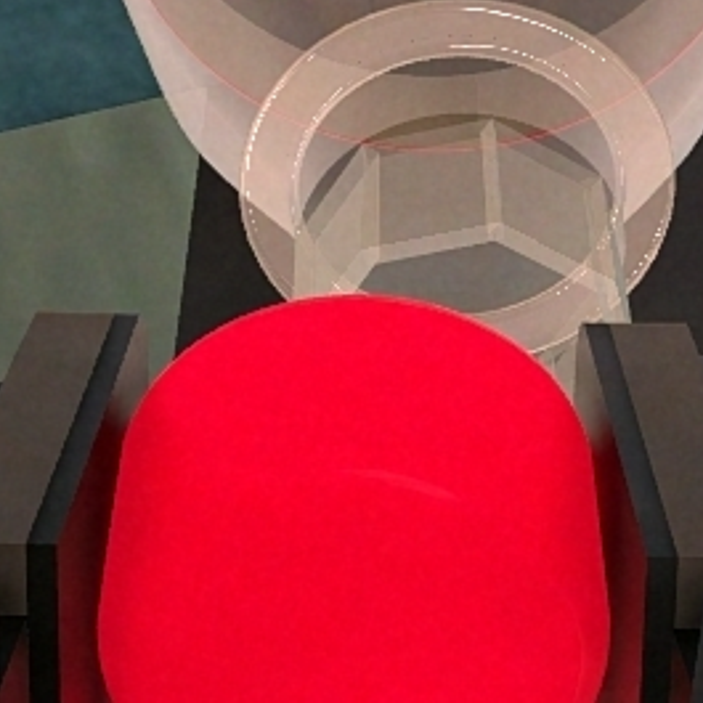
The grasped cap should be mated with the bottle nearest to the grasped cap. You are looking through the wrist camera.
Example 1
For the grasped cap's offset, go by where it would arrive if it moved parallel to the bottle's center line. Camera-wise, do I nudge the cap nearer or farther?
farther
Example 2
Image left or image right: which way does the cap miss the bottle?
Image left
